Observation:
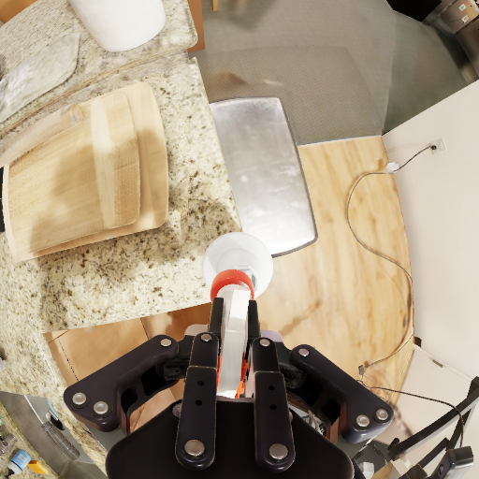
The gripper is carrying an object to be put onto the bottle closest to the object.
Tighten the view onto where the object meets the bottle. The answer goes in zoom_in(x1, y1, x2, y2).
zoom_in(160, 260, 280, 380)
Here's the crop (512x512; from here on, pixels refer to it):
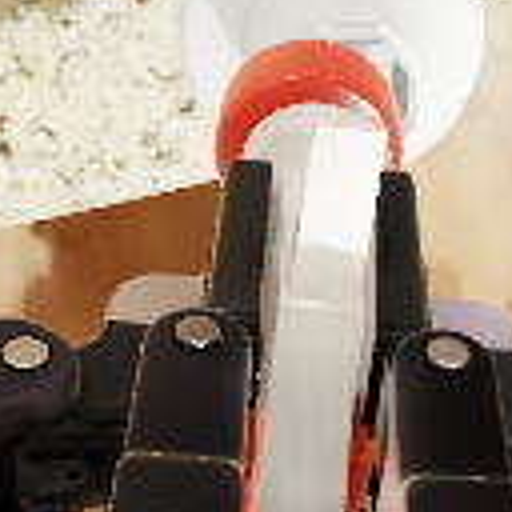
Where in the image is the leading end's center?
(308, 120)
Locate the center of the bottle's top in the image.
(356, 104)
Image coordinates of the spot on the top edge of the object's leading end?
(308, 38)
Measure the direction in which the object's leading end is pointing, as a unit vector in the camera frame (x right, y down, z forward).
[-0.03, -0.26, 0.97]
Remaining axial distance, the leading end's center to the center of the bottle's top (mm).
Unclear from nearly end-on: roughly 0 to 21 mm. A look from the side would help.
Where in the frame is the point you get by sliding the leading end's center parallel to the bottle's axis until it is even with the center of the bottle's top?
(307, 112)
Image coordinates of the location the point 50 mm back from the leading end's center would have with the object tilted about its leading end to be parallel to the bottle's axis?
(319, 206)
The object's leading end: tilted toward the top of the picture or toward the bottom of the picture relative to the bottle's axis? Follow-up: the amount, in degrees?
Up, 13°
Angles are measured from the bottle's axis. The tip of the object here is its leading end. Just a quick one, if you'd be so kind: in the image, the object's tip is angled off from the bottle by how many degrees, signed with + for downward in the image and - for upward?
-13°
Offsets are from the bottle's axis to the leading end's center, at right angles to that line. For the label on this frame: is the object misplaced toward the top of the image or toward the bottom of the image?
Bottom
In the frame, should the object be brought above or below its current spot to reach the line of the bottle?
Above
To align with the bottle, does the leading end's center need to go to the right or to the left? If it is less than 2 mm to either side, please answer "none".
Right
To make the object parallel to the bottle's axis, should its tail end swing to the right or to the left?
Right
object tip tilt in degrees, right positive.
2
